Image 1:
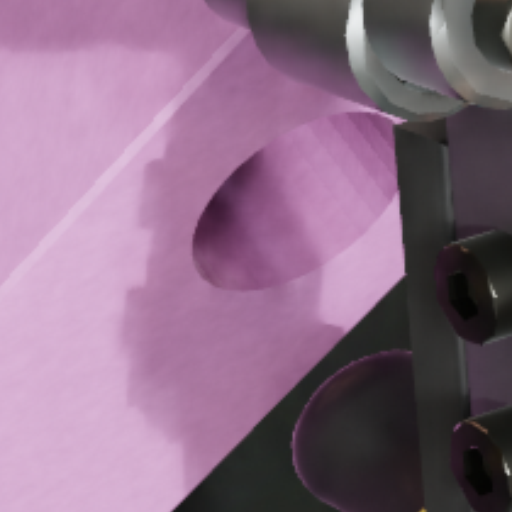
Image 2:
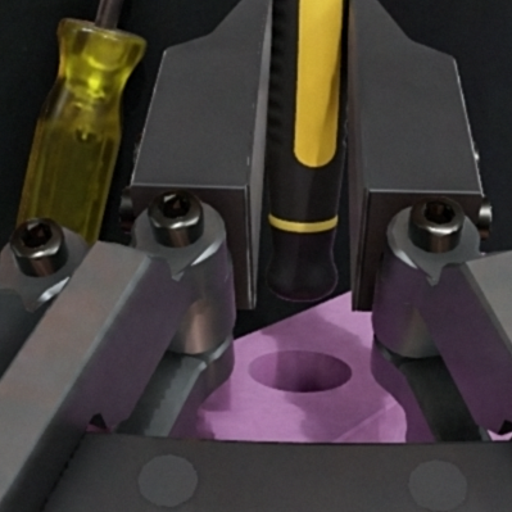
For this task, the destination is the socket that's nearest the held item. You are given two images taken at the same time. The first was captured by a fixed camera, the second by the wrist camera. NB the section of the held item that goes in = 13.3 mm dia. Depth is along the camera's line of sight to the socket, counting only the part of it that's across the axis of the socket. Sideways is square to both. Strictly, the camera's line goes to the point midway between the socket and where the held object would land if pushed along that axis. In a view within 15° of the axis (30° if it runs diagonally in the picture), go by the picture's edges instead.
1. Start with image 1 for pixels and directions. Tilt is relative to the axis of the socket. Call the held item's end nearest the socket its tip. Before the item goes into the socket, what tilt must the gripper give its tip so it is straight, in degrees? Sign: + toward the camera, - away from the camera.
+3°
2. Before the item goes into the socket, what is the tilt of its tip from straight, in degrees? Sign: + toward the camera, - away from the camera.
-3°
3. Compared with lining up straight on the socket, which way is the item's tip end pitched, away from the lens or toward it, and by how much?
Away from the lens, 3°
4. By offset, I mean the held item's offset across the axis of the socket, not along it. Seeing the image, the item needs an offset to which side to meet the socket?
The right
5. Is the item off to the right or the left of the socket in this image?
The left
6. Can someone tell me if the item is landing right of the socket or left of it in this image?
It's landing left of it.
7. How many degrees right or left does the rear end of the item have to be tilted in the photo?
3° left.
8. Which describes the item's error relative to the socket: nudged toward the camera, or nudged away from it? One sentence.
It's nudged away from the camera.
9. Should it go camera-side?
Yes.
